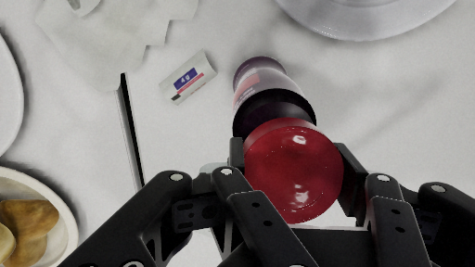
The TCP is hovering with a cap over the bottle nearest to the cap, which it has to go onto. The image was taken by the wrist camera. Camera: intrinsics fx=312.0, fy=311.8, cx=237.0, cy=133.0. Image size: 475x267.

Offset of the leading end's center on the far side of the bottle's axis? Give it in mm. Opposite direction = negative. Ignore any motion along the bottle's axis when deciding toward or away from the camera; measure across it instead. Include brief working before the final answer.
Leading end at (285, 163), bottle at (277, 137)
Gap along the axis ≈ 14.1 mm
Pushed straight on, it lands at (281, 150)
Its miss has a component of 13.6 px further from the camera
Scale that way ≈ 1.57 px/mm
Offset = 13.6 / 1.57 = 8.7 mm
So: 8.7

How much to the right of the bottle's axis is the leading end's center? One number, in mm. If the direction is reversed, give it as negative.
0.2

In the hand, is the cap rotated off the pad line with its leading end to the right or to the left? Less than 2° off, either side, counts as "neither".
neither

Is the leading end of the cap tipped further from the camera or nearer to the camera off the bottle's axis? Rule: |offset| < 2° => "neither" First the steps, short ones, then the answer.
If it were straight, the cap would be seen about 32° from end-on
It's seen about 22° from end-on
Its tail end leans 32 - 22 = 10° nearer to the camera, so its leading end points further from the camera
So: further
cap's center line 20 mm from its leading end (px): (291, 178)
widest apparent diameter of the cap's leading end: 95 px
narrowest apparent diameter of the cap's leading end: 88 px
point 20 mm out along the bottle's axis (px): (282, 155)
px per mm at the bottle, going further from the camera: 1.6
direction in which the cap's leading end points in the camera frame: [0.00, -0.25, 0.97]
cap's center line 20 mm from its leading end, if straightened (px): (292, 185)
